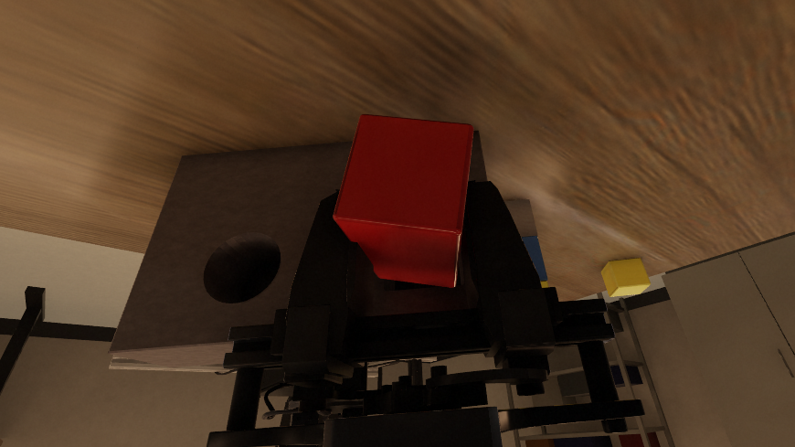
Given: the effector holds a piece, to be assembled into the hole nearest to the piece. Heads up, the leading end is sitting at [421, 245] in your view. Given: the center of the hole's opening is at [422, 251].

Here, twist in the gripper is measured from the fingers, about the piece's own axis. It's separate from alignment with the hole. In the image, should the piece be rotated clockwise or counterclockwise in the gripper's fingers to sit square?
counterclockwise

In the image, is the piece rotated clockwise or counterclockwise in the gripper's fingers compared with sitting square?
clockwise

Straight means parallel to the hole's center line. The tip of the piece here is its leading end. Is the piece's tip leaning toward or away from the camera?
It's leaning away from the camera.

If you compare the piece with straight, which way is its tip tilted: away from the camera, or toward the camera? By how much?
Away from the camera, 7.8 degrees

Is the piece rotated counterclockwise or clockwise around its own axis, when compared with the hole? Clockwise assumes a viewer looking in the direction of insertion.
clockwise

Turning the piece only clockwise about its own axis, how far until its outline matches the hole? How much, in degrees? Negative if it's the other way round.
-12.2
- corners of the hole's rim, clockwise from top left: [384, 220], [456, 214], [464, 284], [383, 291]
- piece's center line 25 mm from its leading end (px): [417, 222]
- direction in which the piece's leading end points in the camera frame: [0.03, 0.39, 0.92]

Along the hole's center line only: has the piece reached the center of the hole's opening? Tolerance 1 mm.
no
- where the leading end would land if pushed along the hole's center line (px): [423, 252]
